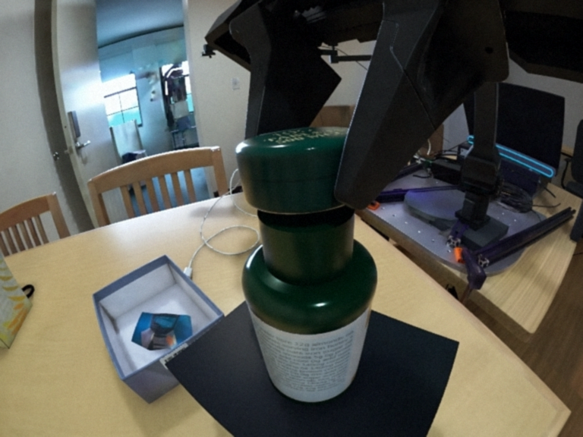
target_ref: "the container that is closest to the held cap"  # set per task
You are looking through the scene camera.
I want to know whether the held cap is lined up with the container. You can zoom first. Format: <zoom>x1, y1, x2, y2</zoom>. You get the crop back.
<zoom>230, 110, 400, 280</zoom>
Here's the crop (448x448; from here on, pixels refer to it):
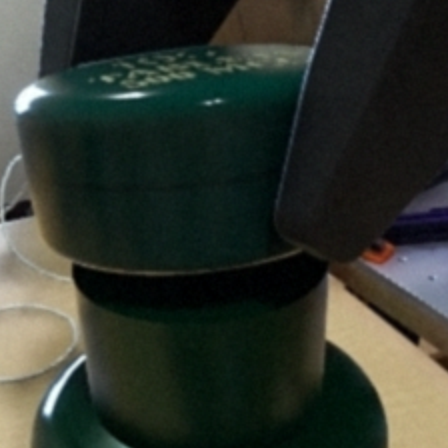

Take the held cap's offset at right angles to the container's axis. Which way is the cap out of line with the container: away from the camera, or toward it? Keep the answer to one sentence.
It is out of line away from the camera.

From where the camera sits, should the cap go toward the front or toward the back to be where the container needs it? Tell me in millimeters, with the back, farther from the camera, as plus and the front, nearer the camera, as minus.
-5 mm

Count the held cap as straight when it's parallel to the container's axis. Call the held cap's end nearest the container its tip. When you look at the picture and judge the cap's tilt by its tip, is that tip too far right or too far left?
The tip is too far right.

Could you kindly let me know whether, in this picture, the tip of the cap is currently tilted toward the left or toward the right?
The tip is tilted toward the right.

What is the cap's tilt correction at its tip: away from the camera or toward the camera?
The tip needs 3° away from the camera.

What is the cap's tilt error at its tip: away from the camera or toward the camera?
The tip is off by 3° toward the camera.

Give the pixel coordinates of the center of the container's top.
[199, 255]

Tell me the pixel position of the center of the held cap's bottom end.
[197, 208]

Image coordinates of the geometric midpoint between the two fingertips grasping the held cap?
[179, 217]

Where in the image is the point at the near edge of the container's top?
[203, 325]

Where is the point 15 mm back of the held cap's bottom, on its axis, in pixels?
[184, 88]

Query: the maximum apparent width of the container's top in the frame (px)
258 px

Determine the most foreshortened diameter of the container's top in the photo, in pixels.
117 px

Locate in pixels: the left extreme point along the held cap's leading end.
[42, 224]

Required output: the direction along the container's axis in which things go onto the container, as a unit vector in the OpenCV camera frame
[0.07, 0.87, 0.48]

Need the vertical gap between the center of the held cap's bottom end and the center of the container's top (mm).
4 mm

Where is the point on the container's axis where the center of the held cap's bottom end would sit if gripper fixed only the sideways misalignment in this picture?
[198, 223]

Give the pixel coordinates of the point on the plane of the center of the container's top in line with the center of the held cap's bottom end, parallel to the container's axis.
[199, 238]
